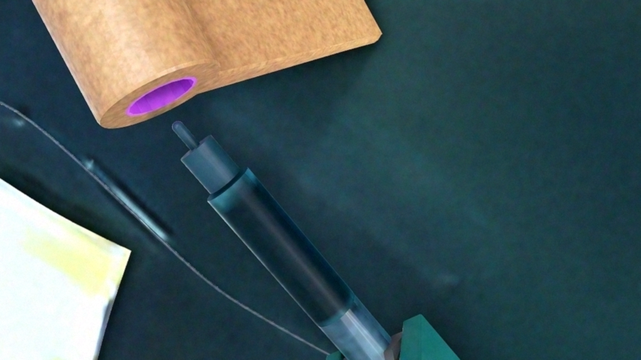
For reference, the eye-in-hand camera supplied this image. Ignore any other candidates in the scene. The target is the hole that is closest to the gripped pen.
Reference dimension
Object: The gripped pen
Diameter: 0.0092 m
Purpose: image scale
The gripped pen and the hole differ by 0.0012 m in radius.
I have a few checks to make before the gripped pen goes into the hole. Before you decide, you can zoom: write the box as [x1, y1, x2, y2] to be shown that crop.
[40, 0, 350, 310]
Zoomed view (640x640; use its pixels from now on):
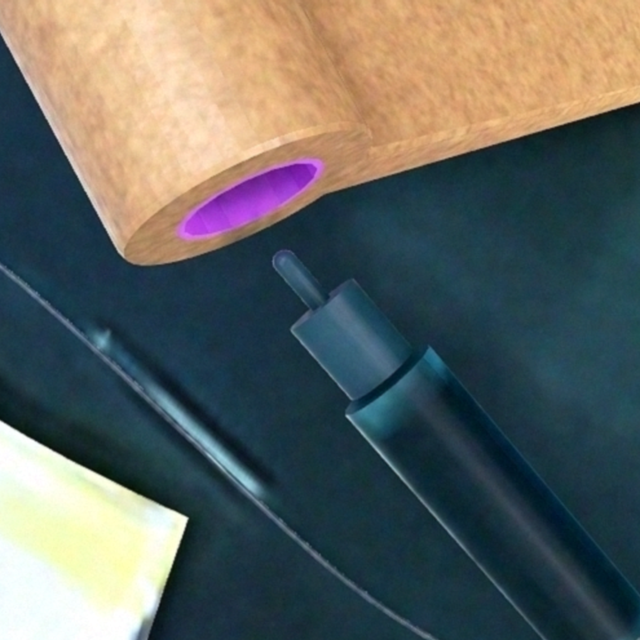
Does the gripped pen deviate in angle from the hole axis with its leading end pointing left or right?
left
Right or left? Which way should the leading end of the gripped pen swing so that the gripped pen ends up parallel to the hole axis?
right
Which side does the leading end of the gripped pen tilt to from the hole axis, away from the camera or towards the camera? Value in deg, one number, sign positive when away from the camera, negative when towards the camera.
-14
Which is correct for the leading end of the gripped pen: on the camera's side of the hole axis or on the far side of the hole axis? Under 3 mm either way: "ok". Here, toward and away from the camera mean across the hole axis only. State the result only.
ok
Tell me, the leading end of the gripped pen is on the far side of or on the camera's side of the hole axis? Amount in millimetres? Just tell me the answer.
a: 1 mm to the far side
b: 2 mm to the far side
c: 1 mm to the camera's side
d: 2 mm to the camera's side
b
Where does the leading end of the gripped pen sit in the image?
(276, 252)
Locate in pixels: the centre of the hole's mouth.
(251, 199)
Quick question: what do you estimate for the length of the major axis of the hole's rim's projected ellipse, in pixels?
147
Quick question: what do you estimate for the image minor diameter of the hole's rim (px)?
37
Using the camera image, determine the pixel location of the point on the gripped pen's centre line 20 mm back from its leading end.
(431, 432)
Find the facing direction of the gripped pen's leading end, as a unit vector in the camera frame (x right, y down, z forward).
[-0.61, -0.75, -0.26]
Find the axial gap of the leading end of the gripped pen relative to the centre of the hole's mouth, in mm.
4
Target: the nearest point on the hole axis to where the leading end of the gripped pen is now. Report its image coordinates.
(276, 246)
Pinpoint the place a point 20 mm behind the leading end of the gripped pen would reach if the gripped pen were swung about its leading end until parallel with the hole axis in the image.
(392, 466)
